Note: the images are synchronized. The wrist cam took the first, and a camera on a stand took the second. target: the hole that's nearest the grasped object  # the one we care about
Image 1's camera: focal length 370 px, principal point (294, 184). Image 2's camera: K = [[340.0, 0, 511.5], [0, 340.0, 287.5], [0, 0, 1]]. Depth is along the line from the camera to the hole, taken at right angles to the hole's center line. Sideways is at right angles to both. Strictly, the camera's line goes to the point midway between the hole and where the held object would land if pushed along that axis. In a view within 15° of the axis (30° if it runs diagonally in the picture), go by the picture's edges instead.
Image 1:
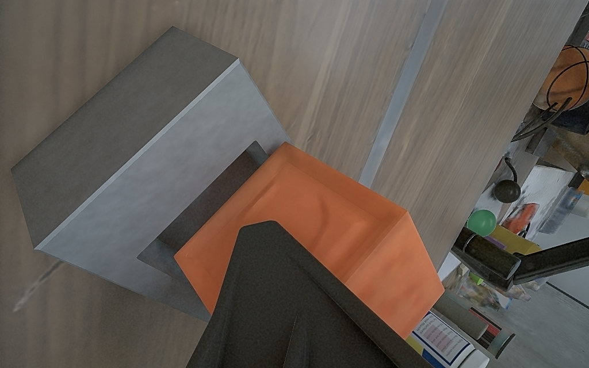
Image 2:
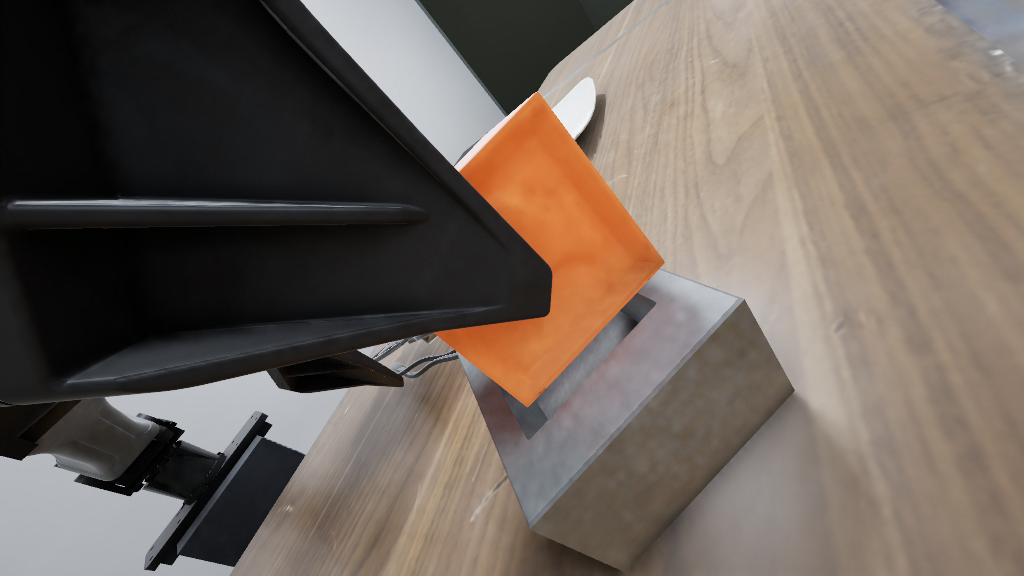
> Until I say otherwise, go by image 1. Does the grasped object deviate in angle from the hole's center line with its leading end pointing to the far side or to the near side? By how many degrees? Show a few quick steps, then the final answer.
Leading end at (270, 234)
10 mm back along its center line: (284, 247)
If it were straight, that would be at (285, 249)
The difference has a component of 1.6 px to the near side
At about 1.53 px/mm, that's 1.6 / 1.53 = 1.0 mm
Its rear end leans asin(1.0 / 10) = 6° that way, so its leading end points to the far side
Final answer: 6 degrees to the far side
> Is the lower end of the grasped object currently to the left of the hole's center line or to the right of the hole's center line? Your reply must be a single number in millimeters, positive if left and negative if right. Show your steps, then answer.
Leading end at (270, 234), hole at (238, 231)
Gap along the axis ≈ 8.6 mm
Pushed straight in, it lands at (257, 222)
Its miss has a component of 20.5 px right
Scale that way ≈ 2.57 px/mm
Offset = 20.5 / 2.57 = 8.0 mm
Final answer: -8.0
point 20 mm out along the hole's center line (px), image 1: (268, 263)
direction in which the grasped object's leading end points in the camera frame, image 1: [-0.58, -0.40, 0.71]
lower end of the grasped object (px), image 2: (557, 306)
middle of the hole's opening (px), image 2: (550, 331)
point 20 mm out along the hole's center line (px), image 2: (515, 298)
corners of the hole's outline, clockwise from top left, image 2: (566, 258), (657, 302), (528, 441), (479, 350)
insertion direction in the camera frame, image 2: [0.64, 0.61, 0.47]
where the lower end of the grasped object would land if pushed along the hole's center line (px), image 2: (571, 320)
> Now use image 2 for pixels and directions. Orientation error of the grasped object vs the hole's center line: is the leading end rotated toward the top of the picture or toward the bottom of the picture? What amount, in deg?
1 degree down
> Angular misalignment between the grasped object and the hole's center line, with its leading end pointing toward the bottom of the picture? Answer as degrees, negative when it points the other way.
1
